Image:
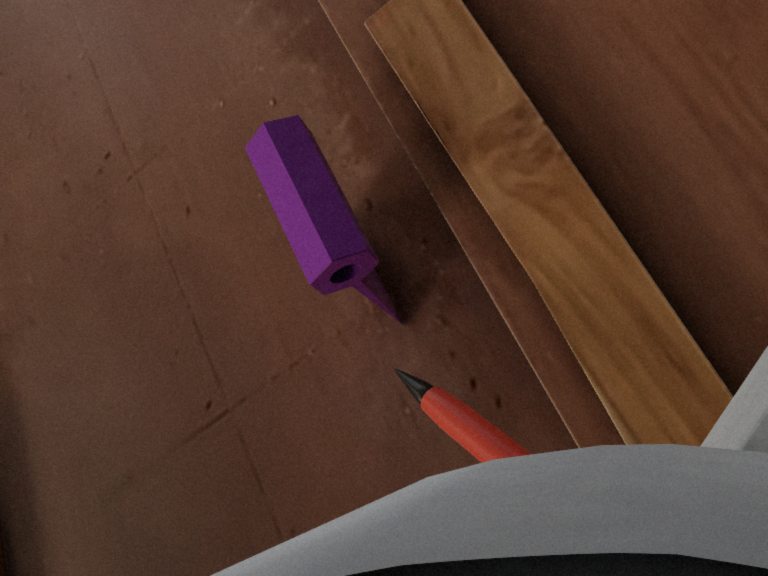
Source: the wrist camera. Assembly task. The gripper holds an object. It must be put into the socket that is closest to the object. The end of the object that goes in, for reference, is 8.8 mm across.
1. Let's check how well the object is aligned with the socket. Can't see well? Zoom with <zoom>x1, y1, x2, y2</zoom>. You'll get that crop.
<zoom>230, 180, 580, 530</zoom>
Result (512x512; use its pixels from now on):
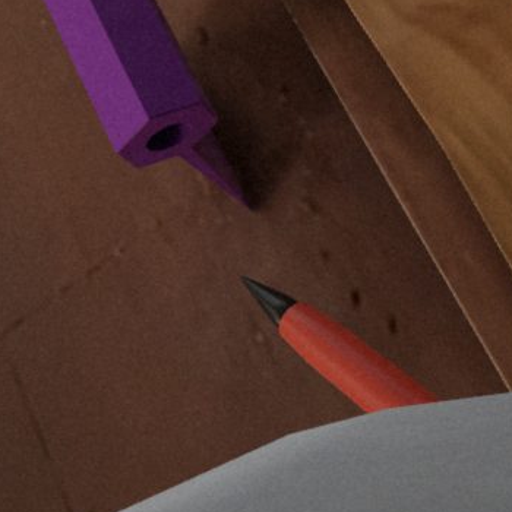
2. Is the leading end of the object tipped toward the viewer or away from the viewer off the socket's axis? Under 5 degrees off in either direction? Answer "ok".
Away
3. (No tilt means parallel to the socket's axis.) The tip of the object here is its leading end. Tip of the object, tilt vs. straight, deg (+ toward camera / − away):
-18°
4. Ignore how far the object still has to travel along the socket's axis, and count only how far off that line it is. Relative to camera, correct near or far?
Near
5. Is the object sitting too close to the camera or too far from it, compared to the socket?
Too far
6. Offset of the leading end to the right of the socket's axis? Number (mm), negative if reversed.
0
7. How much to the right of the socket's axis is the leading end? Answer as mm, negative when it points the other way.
0
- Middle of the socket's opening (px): (168,137)
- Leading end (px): (241,277)
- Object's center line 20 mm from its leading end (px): (317,338)
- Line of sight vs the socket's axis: 66 degrees
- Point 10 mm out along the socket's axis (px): (190,179)
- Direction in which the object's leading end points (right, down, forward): [-0.66, -0.47, 0.59]
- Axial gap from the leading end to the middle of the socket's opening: 32 mm
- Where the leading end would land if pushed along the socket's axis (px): (172,139)
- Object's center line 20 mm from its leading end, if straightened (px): (289,373)
